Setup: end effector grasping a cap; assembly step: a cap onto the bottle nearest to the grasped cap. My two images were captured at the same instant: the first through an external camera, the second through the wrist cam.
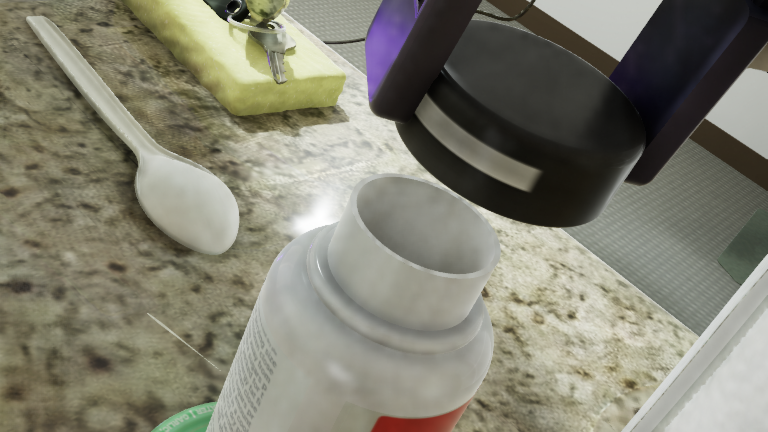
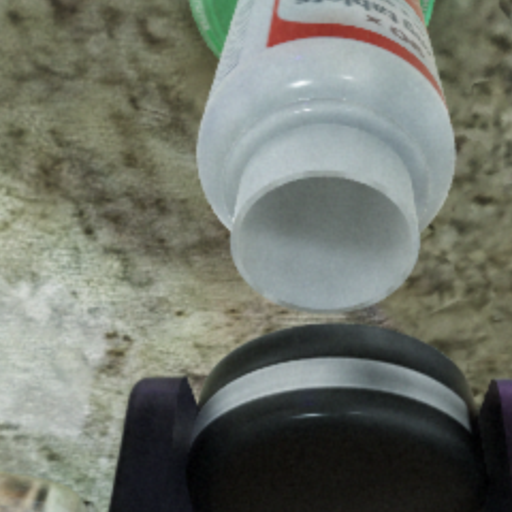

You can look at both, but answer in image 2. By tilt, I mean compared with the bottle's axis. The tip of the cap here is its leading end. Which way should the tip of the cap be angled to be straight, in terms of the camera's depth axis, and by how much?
Away from the camera, 2°

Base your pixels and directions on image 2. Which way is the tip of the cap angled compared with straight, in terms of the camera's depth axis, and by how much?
Toward the camera, 2°

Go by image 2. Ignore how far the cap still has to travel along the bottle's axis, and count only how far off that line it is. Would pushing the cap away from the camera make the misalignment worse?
Yes

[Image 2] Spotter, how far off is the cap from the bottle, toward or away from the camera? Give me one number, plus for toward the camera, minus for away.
-9.9 mm

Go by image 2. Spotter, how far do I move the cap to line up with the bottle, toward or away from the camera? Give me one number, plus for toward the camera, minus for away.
+9.9 mm

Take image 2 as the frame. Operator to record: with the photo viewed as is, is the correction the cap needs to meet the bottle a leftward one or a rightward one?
Leftward
